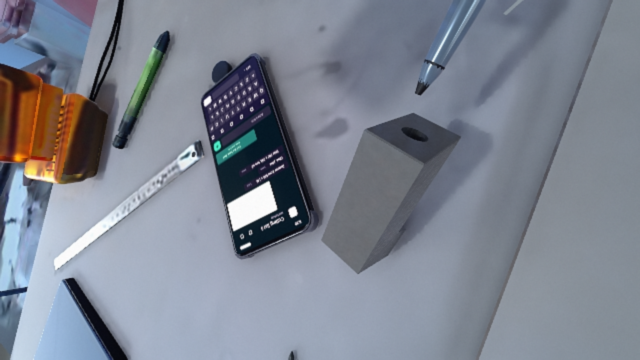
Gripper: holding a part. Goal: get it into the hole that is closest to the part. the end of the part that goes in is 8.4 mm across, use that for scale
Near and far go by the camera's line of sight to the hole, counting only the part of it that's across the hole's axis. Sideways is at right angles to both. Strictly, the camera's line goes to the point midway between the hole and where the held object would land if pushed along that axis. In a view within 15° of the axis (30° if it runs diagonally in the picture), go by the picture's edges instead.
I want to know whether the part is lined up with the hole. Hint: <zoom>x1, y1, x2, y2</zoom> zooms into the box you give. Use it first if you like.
<zoom>340, 0, 540, 200</zoom>
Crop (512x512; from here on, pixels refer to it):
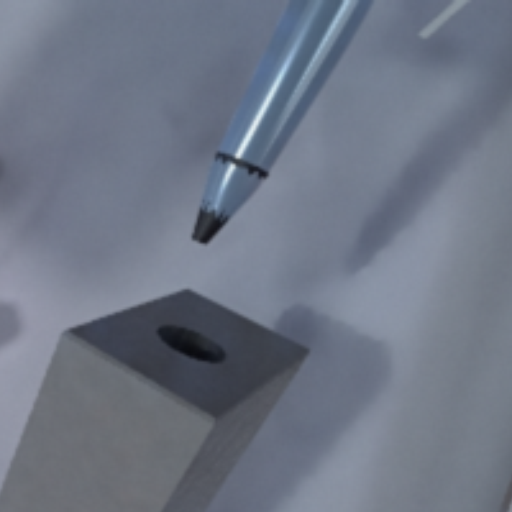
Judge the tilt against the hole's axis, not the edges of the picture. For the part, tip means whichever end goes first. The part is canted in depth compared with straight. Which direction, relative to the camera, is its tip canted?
Toward the camera
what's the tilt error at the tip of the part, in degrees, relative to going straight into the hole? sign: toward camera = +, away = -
+11°
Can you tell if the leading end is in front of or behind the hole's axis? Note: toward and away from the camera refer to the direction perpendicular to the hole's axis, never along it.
Behind
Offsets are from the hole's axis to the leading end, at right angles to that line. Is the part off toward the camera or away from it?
away
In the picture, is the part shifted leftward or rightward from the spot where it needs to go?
It's shifted leftward.
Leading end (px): (198, 241)
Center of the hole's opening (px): (191, 343)
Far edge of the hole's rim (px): (196, 332)
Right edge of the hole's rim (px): (227, 358)
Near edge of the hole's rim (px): (186, 355)
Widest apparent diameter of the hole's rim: 74 px
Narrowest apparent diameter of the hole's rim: 25 px
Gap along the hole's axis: 10.7 mm
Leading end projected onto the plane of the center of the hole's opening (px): (163, 313)
